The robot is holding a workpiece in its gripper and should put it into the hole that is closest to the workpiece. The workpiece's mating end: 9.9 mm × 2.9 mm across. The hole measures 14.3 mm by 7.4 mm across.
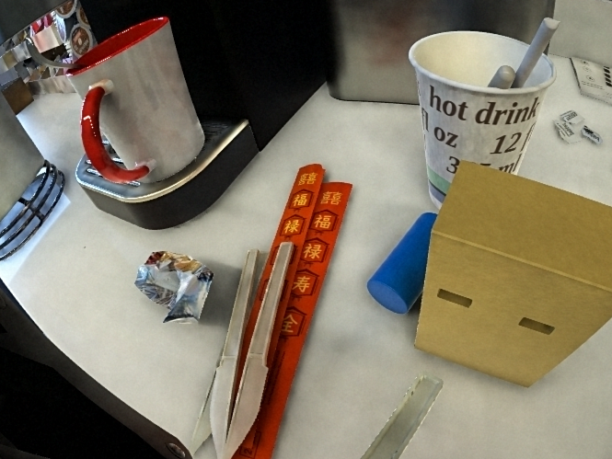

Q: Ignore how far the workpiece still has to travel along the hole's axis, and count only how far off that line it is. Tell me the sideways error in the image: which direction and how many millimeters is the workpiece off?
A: Right, 3.4 mm
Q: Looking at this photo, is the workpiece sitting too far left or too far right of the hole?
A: It's sitting too far right.
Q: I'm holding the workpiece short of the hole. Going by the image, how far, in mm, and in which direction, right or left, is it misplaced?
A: 3.4 mm, right
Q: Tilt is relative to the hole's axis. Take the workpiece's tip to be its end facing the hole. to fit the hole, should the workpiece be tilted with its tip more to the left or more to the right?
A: left
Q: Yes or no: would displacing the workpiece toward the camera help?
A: No
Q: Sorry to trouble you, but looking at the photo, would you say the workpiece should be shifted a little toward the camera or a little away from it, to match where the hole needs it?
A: away
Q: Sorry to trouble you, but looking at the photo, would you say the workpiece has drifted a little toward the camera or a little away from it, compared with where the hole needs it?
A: toward
